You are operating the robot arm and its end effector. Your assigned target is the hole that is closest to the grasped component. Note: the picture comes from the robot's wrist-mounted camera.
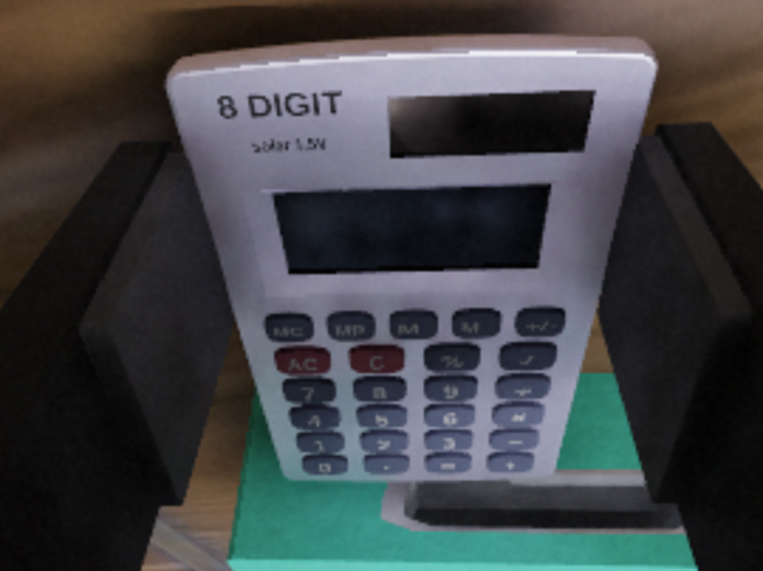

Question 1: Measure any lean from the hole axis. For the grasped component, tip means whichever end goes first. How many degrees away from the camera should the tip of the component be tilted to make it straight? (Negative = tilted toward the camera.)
5°
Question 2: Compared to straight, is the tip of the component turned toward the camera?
Yes
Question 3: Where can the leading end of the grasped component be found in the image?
[417, 470]
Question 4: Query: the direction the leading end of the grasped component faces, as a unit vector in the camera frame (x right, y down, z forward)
[0.05, 0.59, 0.81]
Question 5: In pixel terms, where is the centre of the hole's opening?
[548, 500]
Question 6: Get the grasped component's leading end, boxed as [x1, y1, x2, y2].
[294, 457, 544, 483]
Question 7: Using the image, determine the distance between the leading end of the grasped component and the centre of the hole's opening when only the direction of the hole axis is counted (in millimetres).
2.0 mm
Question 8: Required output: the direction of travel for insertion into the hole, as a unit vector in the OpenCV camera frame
[0.06, 0.51, 0.86]
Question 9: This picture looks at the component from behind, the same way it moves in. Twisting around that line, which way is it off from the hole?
Counterclockwise.
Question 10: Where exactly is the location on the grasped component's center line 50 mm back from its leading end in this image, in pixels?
[413, 290]
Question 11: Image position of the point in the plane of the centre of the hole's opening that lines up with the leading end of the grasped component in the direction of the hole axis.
[417, 474]
